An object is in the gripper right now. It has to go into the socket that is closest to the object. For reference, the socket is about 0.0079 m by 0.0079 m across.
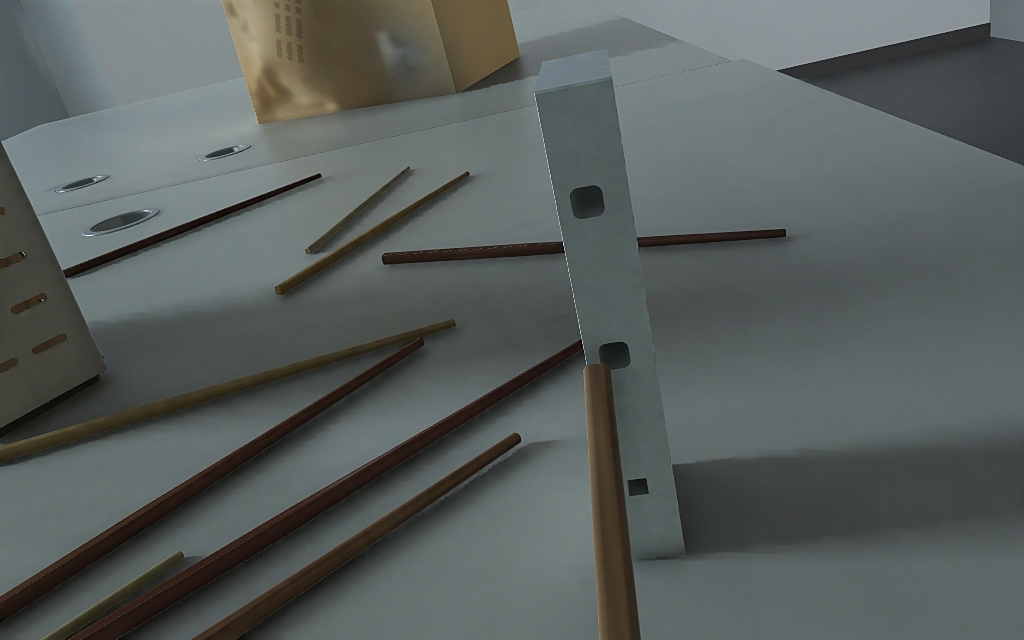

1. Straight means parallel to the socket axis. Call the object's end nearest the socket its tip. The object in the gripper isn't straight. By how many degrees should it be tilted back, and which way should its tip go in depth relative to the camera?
4°, tip away from the camera
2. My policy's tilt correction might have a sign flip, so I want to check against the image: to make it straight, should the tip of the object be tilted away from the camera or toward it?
The tip should be tilted away from the camera.
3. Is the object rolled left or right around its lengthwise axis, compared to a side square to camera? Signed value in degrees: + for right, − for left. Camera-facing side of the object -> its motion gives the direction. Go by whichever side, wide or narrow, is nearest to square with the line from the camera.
-3
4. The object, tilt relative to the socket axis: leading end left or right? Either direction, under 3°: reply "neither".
neither
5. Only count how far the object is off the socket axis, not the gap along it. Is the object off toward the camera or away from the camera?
toward the camera
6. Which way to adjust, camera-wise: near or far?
Far.
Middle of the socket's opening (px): (614, 355)
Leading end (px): (597, 373)
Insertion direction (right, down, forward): [0.08, -0.43, 0.90]
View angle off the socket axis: 28°
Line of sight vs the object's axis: 33°
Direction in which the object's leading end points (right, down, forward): [0.04, -0.49, 0.87]
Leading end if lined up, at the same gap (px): (616, 377)
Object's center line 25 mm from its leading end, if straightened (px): (599, 428)
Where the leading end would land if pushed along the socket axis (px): (596, 352)
